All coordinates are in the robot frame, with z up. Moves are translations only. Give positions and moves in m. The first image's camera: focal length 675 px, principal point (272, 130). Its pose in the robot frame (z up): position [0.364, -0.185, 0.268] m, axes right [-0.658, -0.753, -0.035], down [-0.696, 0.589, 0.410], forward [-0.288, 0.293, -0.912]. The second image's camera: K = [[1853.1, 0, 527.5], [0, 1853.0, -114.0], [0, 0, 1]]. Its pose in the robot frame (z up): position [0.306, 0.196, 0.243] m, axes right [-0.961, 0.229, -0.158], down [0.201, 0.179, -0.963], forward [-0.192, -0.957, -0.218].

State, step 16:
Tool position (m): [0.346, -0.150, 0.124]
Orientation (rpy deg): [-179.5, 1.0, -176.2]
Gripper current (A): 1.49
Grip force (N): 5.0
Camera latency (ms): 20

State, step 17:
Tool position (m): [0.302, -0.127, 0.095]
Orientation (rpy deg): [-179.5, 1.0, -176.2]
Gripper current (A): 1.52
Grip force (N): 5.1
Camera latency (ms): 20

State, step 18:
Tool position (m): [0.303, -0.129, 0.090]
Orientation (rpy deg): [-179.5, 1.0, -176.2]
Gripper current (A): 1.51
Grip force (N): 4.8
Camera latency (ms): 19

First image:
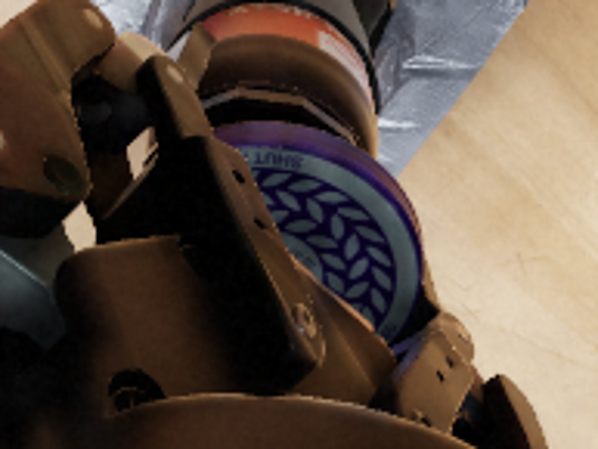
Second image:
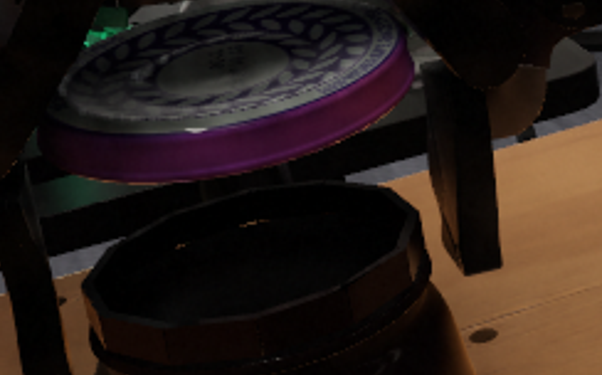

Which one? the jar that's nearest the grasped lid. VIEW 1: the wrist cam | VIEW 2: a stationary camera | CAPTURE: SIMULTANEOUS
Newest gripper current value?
1.51 A
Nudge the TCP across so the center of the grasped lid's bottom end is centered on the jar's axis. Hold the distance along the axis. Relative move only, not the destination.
[0.001, 0.005, 0.000]
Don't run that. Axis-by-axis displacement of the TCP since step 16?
[-0.043, 0.021, -0.034]
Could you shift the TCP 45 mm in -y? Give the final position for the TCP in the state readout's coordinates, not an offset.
[0.303, -0.174, 0.090]
